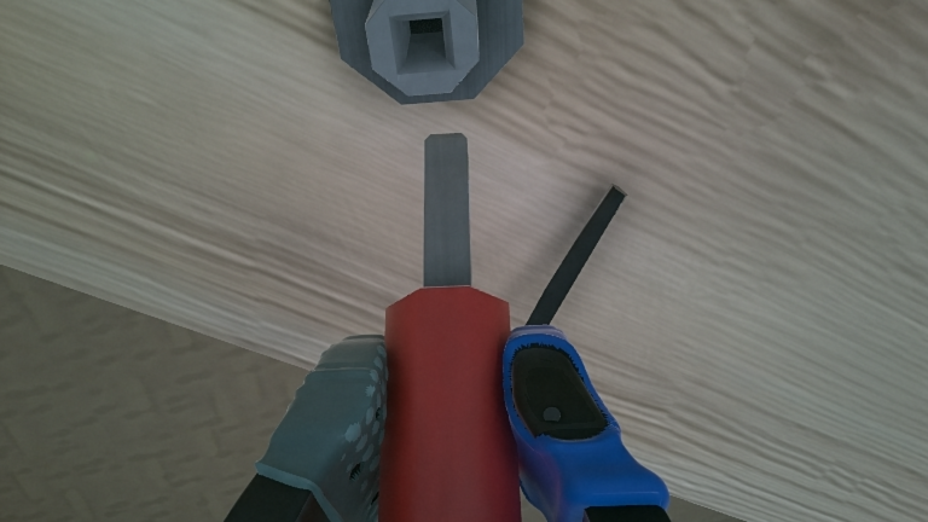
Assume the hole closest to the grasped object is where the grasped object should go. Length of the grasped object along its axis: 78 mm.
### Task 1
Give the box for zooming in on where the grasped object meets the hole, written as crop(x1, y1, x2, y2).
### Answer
crop(250, 0, 620, 370)
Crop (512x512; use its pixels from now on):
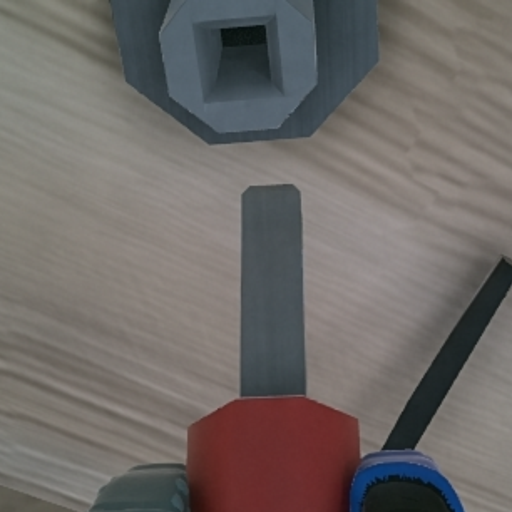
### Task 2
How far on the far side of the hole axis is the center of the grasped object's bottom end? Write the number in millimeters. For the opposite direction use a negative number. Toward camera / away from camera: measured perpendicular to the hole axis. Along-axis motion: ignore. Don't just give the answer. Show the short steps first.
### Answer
Leading end at (272, 198), hole at (239, 60)
Gap along the axis ≈ 36.5 mm
Pushed straight in, it lands at (278, 92)
Its miss has a component of 27.0 px away from the camera
Scale that way ≈ 6.08 px/mm
Offset = 27.0 / 6.08 = 4.4 mm
=> 4.4
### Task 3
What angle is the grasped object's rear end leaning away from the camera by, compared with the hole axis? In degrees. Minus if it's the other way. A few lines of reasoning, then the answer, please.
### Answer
Leading end at (272, 198)
30 mm back along its center line: (274, 399)
If it were straight, that would be at (265, 328)
The difference has a component of 83.2 px away from the camera
At about 7.11 px/mm, that's 83.2 / 7.11 = 11.7 mm
Its rear end leans asin(11.7 / 30) = 23° that way, so its leading end points toward the camera
=> 23
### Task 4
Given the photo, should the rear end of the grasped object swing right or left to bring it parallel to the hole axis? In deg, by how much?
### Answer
4° left
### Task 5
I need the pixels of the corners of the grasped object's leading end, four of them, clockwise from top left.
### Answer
(242, 181), (298, 179), (300, 213), (248, 216)
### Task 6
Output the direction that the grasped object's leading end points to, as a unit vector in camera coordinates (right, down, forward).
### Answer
[-0.02, -0.87, 0.50]
